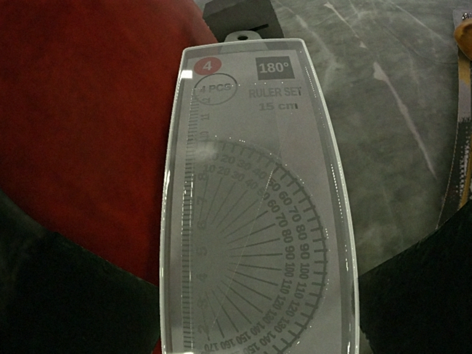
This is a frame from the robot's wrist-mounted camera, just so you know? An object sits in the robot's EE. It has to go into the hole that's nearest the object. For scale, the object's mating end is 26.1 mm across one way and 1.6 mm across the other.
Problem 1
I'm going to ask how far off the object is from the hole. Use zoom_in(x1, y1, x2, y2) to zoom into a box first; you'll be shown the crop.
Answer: zoom_in(180, 0, 360, 180)
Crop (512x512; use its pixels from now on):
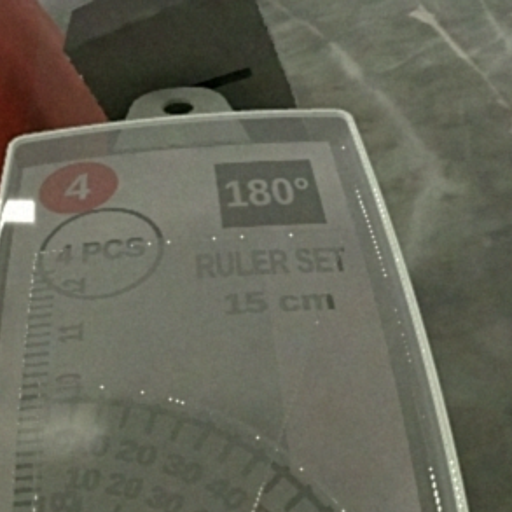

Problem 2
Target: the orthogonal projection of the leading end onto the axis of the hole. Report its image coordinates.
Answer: (196, 96)

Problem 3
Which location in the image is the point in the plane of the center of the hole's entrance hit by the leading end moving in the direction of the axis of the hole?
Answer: (177, 83)

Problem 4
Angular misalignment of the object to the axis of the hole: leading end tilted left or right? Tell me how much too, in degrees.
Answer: 0°

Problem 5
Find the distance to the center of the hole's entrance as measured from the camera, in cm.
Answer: 16.4 cm

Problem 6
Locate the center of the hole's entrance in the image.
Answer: (195, 89)

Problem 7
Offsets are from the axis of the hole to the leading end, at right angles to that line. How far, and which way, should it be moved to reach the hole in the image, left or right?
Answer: 4 mm right

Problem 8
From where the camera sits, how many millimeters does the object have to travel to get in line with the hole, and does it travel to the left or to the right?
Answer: 4 mm, to the right

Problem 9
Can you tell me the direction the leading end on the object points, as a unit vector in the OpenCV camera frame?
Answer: [-0.02, -0.93, 0.38]

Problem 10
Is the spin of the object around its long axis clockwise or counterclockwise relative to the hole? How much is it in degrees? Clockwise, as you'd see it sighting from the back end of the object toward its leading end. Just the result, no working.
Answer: Clockwise, 18°

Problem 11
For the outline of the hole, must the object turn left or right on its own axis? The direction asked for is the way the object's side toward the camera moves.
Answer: Left

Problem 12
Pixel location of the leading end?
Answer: (177, 90)

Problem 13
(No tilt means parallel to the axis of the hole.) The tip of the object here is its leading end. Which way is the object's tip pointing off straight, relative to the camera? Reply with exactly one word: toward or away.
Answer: toward

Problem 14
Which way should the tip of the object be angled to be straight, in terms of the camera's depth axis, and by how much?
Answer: Away from the camera, 2°

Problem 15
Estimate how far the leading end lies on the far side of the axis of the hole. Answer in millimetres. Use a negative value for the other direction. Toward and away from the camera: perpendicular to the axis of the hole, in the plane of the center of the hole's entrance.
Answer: -2

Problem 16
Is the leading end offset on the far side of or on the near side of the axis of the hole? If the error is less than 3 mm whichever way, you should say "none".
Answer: none

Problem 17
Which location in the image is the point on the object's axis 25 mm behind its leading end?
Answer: (182, 153)
